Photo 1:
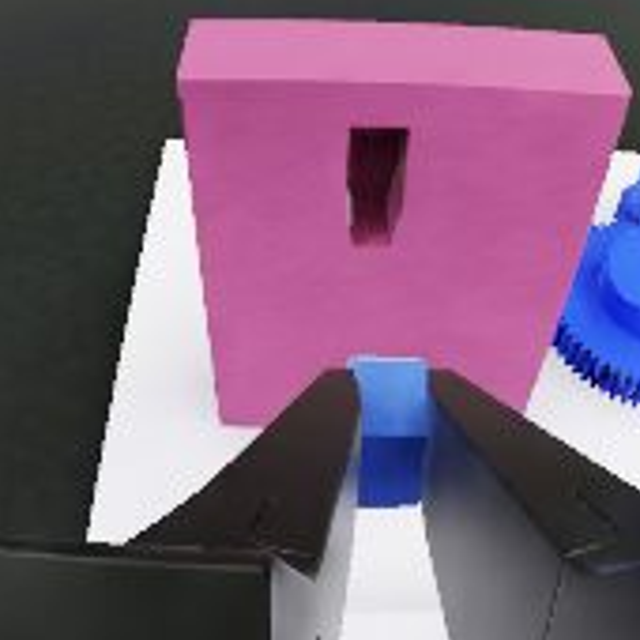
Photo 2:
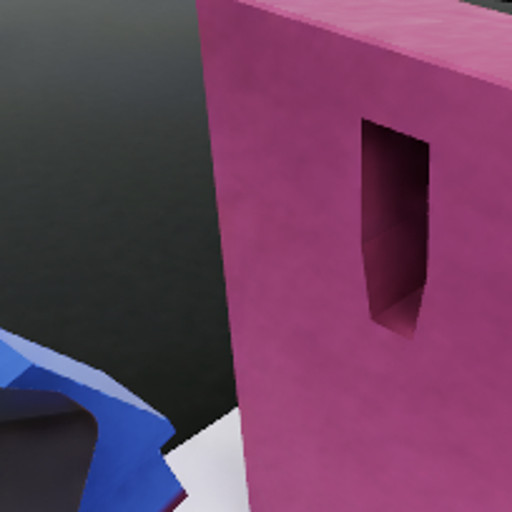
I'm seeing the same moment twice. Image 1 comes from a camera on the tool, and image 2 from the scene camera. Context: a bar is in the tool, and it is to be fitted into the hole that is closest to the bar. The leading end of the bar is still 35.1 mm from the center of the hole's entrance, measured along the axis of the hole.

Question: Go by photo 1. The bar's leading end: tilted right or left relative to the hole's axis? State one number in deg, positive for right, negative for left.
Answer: +1
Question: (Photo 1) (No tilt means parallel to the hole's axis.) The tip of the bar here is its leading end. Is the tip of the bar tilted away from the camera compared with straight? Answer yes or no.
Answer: no
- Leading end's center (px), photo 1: (382, 354)
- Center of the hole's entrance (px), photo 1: (375, 190)
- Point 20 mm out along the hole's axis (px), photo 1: (380, 275)
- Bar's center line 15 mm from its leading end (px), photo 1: (384, 457)
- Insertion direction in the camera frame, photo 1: [0.04, -0.74, 0.68]
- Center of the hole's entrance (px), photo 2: (393, 238)
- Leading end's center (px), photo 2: (133, 388)
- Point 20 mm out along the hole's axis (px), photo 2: (263, 313)
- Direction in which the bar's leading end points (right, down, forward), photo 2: [0.58, -0.63, 0.51]
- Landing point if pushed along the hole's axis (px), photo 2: (392, 238)
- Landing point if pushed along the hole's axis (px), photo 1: (374, 191)
